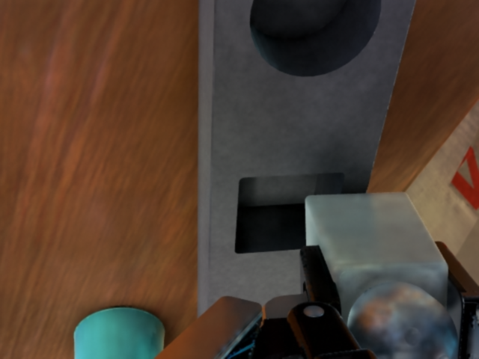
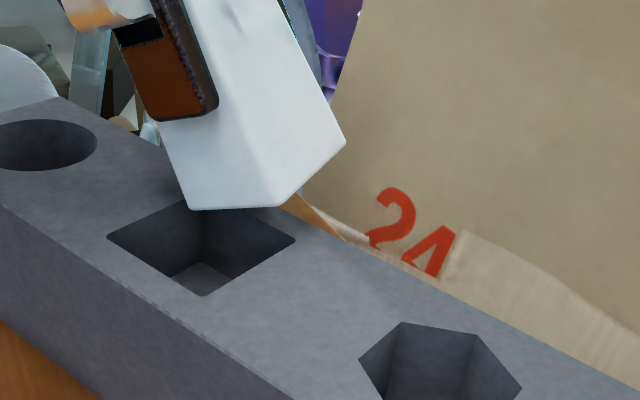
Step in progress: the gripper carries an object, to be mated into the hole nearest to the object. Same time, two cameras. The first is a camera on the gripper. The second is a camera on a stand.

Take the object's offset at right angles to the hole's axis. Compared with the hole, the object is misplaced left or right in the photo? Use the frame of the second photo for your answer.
Right
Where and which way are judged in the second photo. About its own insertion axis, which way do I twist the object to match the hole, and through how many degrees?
Clockwise, through 5 degrees.
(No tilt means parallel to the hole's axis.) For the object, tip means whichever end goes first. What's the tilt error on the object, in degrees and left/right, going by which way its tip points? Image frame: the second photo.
26° right
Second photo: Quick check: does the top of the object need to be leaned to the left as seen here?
No.
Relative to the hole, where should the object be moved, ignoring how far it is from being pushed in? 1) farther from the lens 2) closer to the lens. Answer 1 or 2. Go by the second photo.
2
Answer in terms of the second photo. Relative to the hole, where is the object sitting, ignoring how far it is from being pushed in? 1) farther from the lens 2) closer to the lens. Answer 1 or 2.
1
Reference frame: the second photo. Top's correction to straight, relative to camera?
8° toward the camera.
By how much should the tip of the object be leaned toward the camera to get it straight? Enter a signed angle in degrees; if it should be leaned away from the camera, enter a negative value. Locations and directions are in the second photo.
-8°
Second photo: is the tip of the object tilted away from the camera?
no
